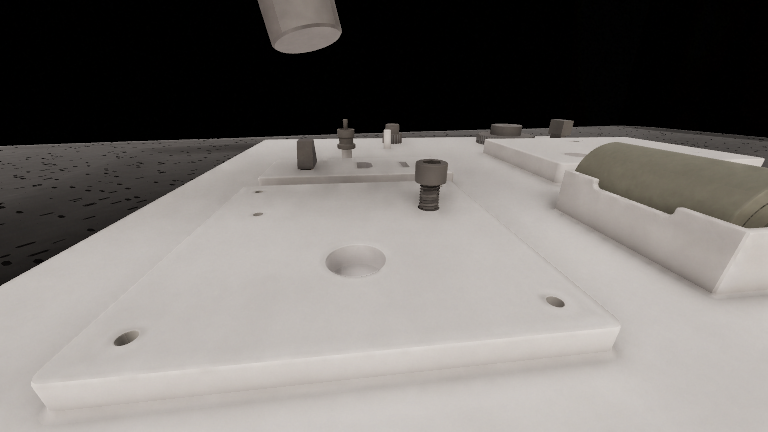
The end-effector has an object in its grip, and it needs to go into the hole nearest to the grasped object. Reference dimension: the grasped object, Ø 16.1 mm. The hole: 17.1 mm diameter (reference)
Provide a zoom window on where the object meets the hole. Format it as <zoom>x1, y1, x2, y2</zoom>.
<zoom>140, 0, 500, 360</zoom>
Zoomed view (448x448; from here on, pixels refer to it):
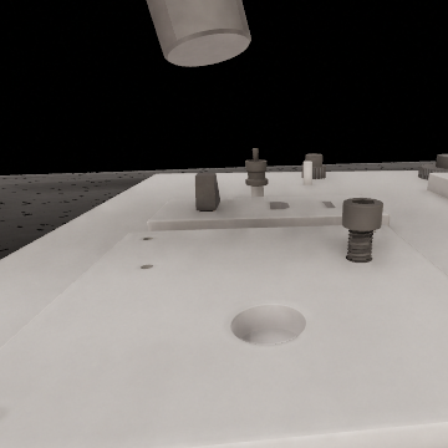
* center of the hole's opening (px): (268, 321)
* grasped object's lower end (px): (209, 51)
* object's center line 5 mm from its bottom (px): (200, 20)
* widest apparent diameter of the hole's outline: 75 px
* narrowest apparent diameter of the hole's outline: 40 px
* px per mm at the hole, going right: 4.3
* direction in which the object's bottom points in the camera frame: [0.23, 0.93, 0.29]
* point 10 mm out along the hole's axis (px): (267, 283)
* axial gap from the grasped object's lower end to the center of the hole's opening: 54.8 mm
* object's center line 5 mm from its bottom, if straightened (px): (206, 18)
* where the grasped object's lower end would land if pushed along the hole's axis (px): (232, 310)

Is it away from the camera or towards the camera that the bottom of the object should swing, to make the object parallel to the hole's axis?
away

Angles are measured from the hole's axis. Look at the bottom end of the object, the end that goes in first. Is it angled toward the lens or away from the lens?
toward

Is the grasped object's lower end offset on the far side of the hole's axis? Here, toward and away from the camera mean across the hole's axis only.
yes

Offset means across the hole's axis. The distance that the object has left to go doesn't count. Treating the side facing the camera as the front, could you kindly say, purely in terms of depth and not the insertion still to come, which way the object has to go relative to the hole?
Toward the front

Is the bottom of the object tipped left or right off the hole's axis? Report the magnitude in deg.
right, 13°
